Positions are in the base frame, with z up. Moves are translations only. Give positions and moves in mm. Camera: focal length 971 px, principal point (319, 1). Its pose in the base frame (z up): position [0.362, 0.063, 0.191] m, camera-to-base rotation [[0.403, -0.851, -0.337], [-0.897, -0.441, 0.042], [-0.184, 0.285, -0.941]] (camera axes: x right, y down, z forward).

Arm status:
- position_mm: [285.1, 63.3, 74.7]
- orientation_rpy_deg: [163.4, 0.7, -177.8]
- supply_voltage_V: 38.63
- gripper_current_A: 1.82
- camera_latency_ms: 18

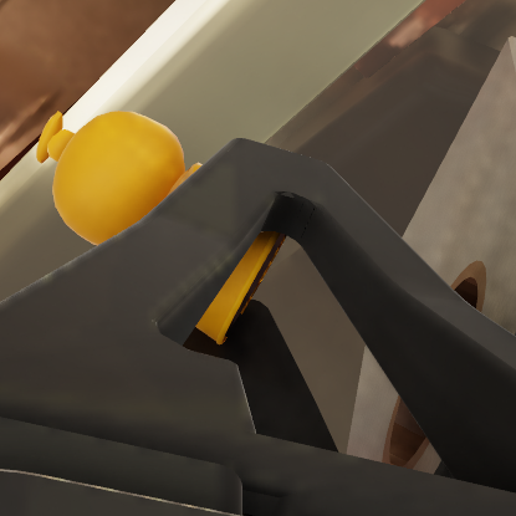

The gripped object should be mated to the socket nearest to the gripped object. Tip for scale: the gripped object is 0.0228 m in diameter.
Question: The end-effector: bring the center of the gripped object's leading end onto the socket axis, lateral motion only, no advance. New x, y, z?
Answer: [284.3, 63.3, 77.3]
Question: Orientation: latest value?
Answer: [163.4, 0.7, -177.8]
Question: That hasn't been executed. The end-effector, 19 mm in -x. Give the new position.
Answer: [266.1, 63.3, 74.7]
